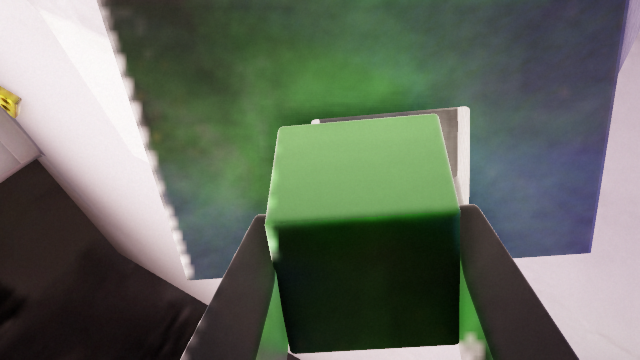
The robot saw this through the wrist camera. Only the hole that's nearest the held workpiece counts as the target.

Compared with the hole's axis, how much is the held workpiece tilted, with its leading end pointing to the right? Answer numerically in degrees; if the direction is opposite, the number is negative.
0
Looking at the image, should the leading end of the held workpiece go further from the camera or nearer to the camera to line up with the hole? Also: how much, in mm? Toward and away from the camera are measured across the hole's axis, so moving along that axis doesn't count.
Further, 2 mm
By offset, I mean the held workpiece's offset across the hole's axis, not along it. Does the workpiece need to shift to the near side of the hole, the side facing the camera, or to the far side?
far
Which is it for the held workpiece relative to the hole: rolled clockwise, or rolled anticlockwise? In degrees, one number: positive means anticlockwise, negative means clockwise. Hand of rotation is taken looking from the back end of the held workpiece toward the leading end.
0
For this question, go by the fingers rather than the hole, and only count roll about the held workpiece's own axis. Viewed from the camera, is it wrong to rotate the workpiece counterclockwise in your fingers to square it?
Yes
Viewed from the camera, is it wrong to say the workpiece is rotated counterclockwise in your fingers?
No
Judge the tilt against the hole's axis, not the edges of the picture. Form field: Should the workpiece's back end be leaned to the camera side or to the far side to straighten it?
The back end should be leaned 2° to the far side.
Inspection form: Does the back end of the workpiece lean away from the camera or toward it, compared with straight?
The back end leans 2° toward the camera.
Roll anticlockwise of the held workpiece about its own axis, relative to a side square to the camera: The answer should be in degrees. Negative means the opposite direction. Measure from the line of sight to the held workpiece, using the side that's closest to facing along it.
2
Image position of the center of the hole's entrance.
(393, 176)
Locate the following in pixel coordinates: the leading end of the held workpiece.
(363, 183)
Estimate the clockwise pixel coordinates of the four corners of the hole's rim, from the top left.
(309, 120), (470, 105), (468, 227), (327, 237)
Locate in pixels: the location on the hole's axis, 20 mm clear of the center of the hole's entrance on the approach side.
(400, 250)
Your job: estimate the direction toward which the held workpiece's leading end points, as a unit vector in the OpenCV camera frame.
[0.02, -0.57, 0.82]
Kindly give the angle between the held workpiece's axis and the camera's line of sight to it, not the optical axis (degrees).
35°
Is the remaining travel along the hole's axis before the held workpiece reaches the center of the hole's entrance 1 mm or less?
No
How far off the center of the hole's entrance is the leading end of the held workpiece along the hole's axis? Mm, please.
5 mm
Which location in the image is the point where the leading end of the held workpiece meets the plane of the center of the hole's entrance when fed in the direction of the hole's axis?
(362, 168)
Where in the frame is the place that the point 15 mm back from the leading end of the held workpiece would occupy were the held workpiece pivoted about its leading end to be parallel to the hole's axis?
(365, 239)
